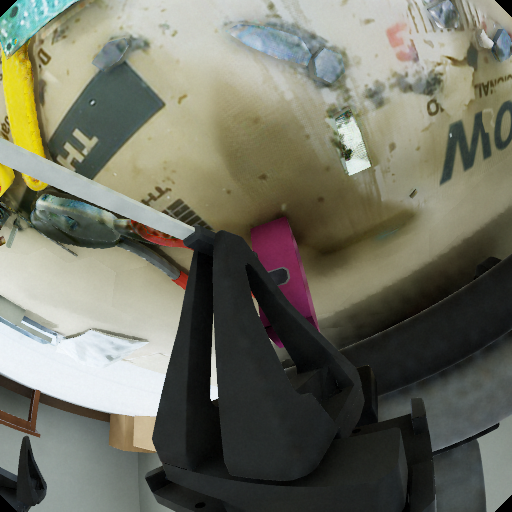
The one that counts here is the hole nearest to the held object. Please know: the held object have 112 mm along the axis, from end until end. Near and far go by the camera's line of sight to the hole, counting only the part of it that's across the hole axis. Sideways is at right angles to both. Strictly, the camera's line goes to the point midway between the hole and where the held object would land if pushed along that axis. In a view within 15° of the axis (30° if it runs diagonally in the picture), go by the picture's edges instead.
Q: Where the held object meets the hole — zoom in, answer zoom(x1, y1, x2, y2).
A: zoom(210, 220, 310, 320)
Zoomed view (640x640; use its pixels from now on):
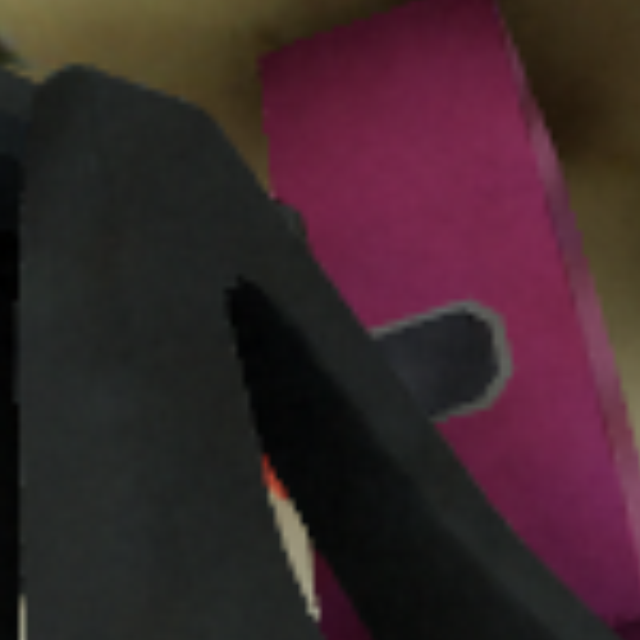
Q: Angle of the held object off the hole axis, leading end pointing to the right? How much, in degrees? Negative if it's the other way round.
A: 20
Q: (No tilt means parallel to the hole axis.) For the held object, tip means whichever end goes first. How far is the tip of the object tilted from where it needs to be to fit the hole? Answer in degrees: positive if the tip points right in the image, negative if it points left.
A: +20°
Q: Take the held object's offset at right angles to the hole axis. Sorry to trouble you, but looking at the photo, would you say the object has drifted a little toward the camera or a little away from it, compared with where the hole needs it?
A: toward
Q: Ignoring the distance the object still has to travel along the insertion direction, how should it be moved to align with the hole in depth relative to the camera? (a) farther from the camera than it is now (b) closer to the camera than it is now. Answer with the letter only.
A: a
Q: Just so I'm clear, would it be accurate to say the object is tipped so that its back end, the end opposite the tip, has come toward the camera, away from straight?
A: Yes
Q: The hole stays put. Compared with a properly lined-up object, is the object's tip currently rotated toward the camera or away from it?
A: The tip is rotated 11° away from the camera.
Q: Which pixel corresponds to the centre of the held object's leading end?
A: (267, 264)
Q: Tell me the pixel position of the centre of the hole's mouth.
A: (422, 368)
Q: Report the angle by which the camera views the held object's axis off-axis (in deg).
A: 39
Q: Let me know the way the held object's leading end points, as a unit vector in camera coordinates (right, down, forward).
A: [0.57, 0.26, 0.78]
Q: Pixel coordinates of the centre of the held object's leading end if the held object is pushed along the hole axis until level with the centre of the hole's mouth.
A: (369, 422)
